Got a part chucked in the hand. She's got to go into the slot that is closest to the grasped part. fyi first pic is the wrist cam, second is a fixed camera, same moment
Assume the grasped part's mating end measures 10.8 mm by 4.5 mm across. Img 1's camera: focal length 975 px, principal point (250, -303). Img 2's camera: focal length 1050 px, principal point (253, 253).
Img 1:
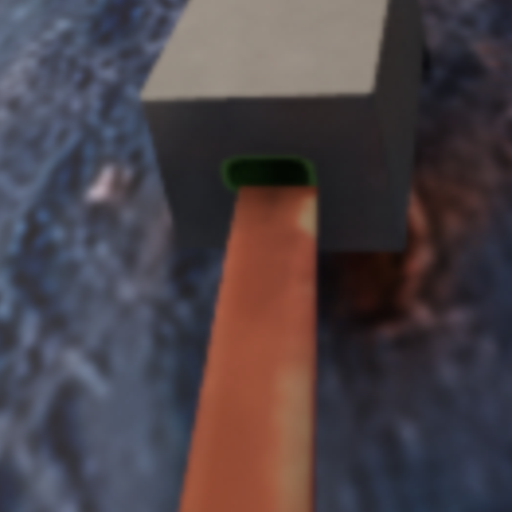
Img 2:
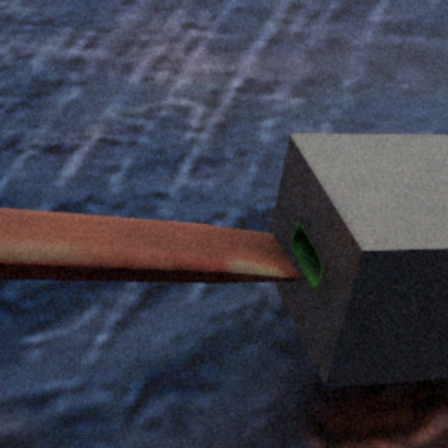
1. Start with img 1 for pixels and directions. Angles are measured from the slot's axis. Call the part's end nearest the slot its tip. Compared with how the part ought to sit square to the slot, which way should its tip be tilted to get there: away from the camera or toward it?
Toward it
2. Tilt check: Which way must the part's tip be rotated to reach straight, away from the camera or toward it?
The tip must be rotated 15° toward the camera.
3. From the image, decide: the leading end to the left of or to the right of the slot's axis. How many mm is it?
right, 1.8 mm
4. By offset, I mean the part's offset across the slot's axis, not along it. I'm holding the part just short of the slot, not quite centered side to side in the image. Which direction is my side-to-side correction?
Leftward.
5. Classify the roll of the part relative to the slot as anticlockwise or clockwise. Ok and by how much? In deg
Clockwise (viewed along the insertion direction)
clockwise, 7°
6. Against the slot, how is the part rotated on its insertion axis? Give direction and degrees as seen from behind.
Clockwise 7°
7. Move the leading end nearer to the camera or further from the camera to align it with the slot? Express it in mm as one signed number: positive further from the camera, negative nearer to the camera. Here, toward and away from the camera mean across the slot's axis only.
+3.0
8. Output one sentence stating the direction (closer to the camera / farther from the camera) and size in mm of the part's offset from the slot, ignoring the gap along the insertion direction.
The part is 3.0 mm closer to the camera.
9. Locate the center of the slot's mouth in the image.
(268, 175)
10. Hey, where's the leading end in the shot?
(278, 188)
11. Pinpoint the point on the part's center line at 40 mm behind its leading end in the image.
(253, 417)
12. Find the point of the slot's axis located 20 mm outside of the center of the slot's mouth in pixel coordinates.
(233, 295)
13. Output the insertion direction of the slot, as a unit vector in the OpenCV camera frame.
[0.22, -0.26, 0.94]
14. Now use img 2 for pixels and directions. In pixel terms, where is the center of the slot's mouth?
(306, 255)
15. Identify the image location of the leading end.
(285, 256)
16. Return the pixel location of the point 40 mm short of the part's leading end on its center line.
(42, 245)
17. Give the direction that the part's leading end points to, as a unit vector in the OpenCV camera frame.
[0.82, 0.04, 0.57]
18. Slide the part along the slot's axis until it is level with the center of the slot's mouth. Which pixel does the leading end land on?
(315, 255)
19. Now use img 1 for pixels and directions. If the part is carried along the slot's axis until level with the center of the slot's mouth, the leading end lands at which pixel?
(285, 162)
